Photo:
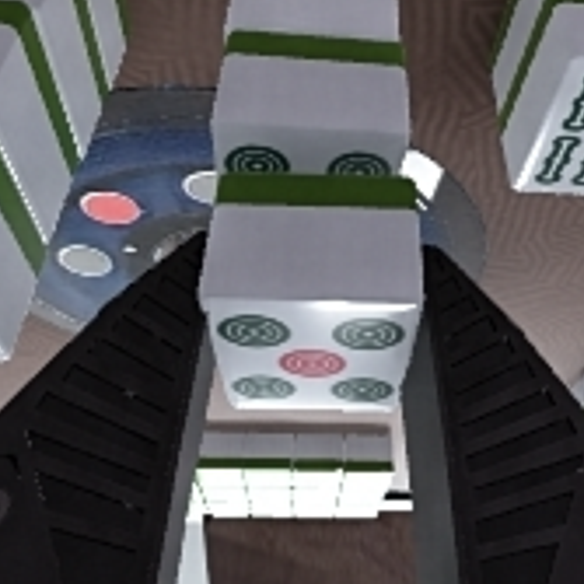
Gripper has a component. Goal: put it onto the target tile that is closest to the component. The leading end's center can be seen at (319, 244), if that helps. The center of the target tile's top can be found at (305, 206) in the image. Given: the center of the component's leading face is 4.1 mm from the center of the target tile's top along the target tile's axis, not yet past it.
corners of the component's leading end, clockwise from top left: (218, 166), (418, 172), (396, 302), (243, 298)
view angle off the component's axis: 58°
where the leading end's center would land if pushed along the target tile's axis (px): (320, 227)

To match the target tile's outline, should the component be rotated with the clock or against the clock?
with

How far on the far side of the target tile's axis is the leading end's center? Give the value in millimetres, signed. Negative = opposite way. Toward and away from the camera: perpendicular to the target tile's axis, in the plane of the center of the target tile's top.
7

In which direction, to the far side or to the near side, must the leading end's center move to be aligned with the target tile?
near side

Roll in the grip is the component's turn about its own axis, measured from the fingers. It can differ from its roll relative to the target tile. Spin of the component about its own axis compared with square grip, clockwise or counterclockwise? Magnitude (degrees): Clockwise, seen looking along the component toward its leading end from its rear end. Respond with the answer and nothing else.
5° counterclockwise

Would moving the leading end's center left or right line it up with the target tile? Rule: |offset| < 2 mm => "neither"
left

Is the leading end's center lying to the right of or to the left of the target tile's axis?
right

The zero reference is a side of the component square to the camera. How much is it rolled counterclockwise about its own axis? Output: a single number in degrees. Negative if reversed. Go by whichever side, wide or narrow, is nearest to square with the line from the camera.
2
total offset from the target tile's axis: 8 mm
